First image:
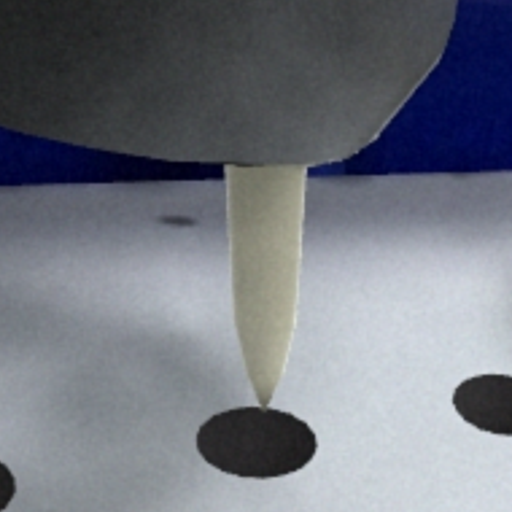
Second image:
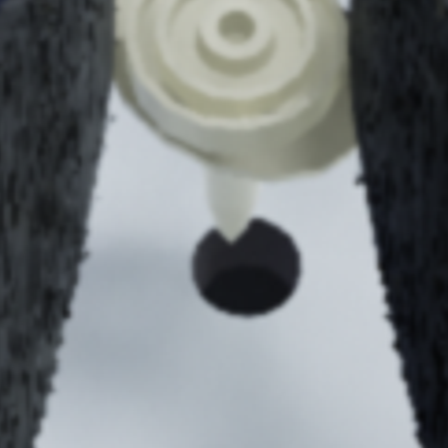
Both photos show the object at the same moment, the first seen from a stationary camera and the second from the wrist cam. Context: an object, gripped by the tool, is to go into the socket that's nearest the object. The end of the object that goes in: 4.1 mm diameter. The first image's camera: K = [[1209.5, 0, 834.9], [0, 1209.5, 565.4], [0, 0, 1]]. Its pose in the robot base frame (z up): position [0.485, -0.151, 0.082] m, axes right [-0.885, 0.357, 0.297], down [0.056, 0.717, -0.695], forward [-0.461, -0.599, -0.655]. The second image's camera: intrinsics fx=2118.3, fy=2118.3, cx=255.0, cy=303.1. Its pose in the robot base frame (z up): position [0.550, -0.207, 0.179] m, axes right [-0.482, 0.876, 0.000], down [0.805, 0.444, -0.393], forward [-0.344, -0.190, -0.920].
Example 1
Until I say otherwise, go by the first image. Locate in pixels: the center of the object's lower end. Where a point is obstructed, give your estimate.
(264, 413)
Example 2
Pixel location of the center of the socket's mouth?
(257, 441)
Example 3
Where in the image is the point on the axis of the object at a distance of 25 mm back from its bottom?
(265, 174)
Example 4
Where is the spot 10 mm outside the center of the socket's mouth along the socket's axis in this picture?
(256, 355)
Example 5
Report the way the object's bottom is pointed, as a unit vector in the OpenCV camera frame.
[-0.32, 0.68, 0.66]
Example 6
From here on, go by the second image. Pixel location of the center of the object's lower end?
(230, 243)
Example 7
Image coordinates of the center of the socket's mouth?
(246, 266)
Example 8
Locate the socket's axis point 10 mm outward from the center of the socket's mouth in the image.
(246, 220)
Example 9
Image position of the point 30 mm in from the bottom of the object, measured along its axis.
(234, 83)
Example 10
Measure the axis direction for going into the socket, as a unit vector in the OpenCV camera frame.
[0.00, 0.39, 0.92]
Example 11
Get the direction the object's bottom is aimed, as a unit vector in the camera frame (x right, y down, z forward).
[-0.02, 0.40, 0.92]
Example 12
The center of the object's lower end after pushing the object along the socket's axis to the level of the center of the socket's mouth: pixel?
(230, 250)
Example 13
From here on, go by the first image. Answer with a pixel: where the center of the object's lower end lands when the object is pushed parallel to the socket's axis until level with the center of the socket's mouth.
(264, 427)
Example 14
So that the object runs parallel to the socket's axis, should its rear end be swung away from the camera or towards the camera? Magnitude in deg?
away, 1 degree
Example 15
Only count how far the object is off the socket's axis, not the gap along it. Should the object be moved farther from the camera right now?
No
